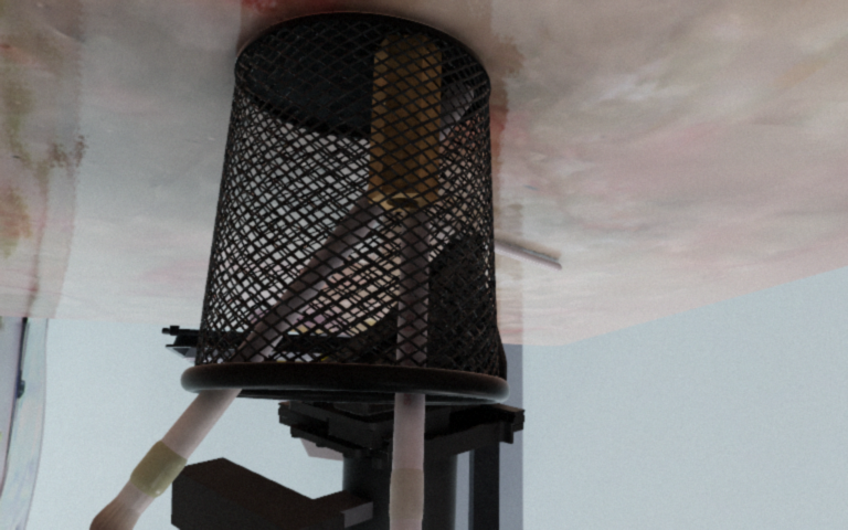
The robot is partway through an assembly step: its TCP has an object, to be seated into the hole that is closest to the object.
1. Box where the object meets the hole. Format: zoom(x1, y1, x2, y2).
zoom(340, 170, 500, 330)
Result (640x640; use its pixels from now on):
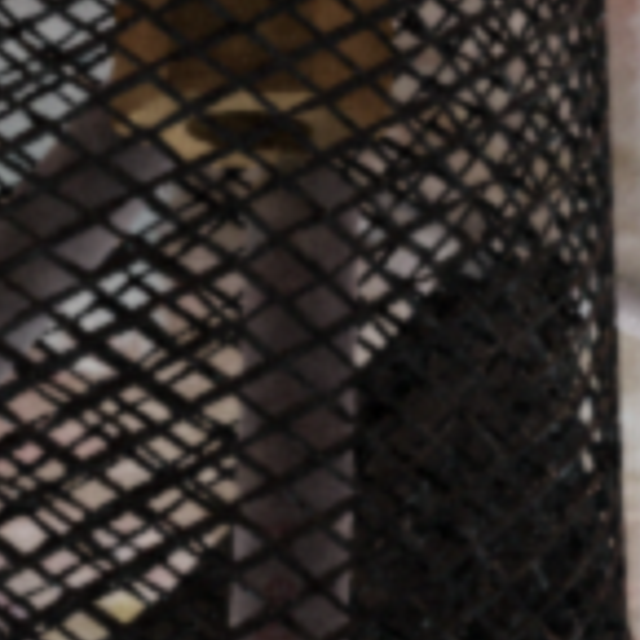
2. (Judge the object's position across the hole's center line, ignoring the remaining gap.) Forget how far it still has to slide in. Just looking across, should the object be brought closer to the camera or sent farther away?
closer
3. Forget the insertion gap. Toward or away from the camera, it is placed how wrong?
Too far away from the camera
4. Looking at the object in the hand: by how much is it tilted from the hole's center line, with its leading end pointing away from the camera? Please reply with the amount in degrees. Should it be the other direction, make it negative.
12
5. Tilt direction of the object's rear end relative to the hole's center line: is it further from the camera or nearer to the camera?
Nearer
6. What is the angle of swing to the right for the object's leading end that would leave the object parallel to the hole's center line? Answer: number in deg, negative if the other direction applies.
0
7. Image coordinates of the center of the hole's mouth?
(249, 130)
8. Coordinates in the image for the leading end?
(305, 160)
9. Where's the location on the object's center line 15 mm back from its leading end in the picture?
(298, 362)
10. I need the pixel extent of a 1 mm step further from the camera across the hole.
4.7
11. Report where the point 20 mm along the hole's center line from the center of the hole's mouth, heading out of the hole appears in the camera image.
(238, 428)
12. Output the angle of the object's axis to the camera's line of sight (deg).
61°
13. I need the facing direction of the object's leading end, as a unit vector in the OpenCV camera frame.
[0.02, -0.91, 0.42]
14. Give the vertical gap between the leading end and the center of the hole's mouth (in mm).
0.8 mm
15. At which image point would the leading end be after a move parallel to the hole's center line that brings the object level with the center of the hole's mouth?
(305, 148)
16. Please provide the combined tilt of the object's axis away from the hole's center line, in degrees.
12°
